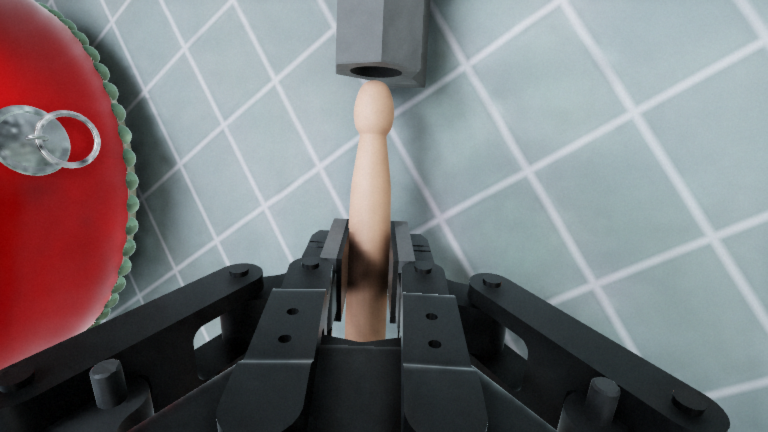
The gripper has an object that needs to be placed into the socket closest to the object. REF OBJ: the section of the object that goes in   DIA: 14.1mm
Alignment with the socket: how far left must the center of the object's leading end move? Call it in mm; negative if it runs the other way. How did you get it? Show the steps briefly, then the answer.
Leading end at (375, 81), socket at (376, 72)
Gap along the axis ≈ 3.5 mm
Pushed straight in, it lands at (375, 70)
Its miss has a component of 0.4 px left
Scale that way ≈ 2.92 px/mm
Offset = 0.4 / 2.92 = 0.1 mm
Answer: -0.1
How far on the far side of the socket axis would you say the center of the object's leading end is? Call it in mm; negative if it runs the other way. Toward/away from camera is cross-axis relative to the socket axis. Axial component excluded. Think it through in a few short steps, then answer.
Leading end at (375, 81), socket at (376, 72)
Gap along the axis ≈ 3.5 mm
Pushed straight in, it lands at (375, 70)
Its miss has a component of 1.9 px toward the camera
Scale that way ≈ 0.63 px/mm
Offset = 1.9 / 0.63 = 3.0 mm
Answer: -3.0
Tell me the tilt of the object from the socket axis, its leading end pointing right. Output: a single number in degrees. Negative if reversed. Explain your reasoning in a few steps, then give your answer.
Leading end at (375, 81)
50 mm back along its center line: (369, 225)
If it were straight, that would be at (369, 225)
The difference has a component of 0.0 px left
At about 2.8 px/mm, that's 0.0 / 2.8 = 0.0 mm
Its rear end leans asin(0.0 / 50) = 0° that way
Answer: 0
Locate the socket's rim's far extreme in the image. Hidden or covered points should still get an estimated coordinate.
(375, 77)
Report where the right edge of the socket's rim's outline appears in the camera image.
(402, 73)
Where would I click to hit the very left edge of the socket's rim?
(349, 70)
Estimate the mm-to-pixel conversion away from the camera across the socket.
0.6
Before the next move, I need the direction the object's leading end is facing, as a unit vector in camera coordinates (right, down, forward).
[0.04, -0.99, -0.14]
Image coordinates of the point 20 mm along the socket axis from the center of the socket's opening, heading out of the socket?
(373, 131)
